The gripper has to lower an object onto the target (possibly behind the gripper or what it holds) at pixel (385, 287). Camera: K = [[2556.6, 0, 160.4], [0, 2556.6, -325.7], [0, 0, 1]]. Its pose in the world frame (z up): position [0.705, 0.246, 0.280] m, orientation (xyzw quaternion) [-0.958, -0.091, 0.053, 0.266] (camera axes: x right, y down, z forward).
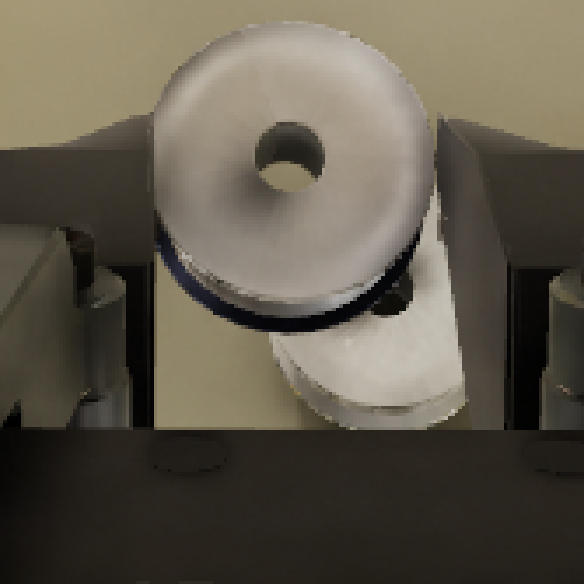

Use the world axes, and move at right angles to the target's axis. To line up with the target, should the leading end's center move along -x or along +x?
+x

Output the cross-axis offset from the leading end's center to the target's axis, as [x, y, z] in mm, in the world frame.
[9.1, 7.3, 0.0]

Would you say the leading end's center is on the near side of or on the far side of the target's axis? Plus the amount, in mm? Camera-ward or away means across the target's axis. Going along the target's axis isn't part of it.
5.9 mm to the near side

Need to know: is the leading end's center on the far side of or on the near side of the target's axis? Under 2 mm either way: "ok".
near side

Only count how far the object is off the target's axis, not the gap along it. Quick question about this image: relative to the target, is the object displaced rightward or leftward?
It's displaced leftward.

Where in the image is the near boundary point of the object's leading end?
(280, 335)

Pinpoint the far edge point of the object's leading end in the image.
(289, 64)

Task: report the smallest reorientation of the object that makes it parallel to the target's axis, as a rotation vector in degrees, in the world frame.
[-1, -3, 0]

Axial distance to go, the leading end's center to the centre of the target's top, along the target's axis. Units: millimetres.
43.6 mm

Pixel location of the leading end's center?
(284, 196)

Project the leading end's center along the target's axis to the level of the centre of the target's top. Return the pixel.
(289, 338)

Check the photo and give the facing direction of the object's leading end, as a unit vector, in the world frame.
[-0.06, 0.01, -1.00]

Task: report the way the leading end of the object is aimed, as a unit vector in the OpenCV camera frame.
[0.00, 0.50, 0.86]

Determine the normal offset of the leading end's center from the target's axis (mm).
11.7
